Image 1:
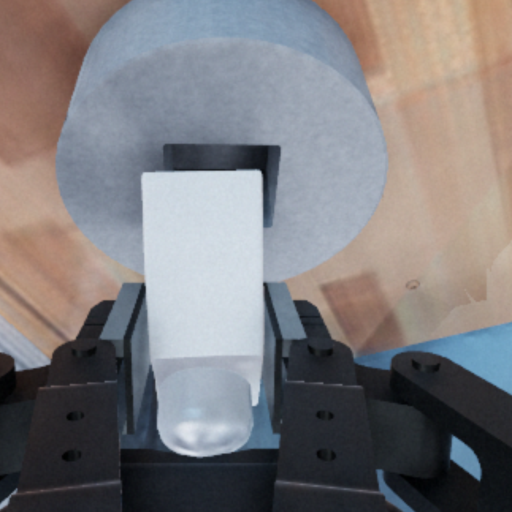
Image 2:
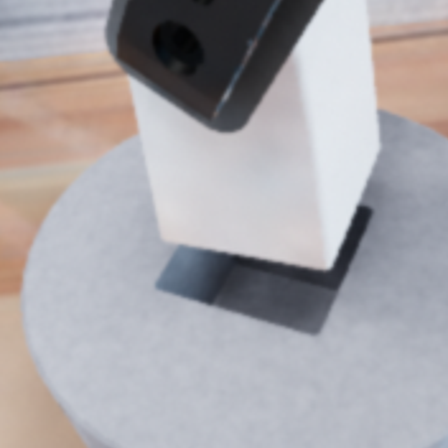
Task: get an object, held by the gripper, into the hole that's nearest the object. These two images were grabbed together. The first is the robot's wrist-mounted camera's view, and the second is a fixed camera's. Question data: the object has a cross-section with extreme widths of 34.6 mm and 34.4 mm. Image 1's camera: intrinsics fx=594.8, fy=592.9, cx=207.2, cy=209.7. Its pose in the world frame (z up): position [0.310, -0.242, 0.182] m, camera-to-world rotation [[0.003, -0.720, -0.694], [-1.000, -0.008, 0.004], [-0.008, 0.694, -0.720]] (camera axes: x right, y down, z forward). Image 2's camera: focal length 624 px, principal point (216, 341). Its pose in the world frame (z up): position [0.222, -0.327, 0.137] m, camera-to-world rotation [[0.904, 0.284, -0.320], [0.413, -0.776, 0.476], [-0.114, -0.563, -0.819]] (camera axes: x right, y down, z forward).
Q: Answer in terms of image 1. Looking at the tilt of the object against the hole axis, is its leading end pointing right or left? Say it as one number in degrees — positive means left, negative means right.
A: 0.6
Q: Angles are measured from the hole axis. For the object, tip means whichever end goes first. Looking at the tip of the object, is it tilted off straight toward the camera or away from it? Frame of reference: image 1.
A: Toward
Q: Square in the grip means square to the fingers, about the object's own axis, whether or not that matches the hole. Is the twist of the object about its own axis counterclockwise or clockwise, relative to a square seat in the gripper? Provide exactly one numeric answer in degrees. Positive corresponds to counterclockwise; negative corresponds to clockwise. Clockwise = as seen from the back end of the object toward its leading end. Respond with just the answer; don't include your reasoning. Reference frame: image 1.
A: 1.5
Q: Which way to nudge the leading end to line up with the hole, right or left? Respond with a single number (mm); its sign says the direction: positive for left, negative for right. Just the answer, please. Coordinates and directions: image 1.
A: -5.4
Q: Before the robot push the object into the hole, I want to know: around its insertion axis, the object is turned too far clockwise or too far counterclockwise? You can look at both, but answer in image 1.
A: Too far counterclockwise
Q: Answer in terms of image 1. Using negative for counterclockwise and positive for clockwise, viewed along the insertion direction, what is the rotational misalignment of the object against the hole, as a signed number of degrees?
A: -1.9°
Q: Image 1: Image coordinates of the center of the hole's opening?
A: (221, 188)
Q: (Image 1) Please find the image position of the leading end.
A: (203, 209)
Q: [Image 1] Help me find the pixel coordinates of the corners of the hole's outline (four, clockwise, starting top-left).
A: (162, 143), (281, 144), (272, 227), (167, 227)
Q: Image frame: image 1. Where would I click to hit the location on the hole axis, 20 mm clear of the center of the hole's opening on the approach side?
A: (221, 233)
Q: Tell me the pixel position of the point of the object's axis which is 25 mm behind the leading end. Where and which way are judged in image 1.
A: (203, 276)
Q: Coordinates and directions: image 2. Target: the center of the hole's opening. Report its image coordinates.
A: (265, 247)
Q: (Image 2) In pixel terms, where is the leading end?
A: (272, 194)
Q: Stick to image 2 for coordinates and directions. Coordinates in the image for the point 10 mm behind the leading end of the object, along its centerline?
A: (266, 153)
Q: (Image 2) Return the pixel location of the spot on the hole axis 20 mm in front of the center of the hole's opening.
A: (260, 171)
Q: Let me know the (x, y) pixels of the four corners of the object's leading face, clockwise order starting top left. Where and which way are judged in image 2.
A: (225, 131), (381, 148), (331, 274), (159, 242)
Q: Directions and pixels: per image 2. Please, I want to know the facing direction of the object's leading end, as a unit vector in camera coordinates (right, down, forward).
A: [0.18, 0.57, 0.80]
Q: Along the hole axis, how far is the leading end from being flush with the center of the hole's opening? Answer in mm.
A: 9.6 mm
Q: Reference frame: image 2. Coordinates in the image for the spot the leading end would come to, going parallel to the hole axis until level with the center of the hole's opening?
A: (274, 229)
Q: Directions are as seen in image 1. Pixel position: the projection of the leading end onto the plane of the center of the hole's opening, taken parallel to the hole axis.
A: (204, 189)
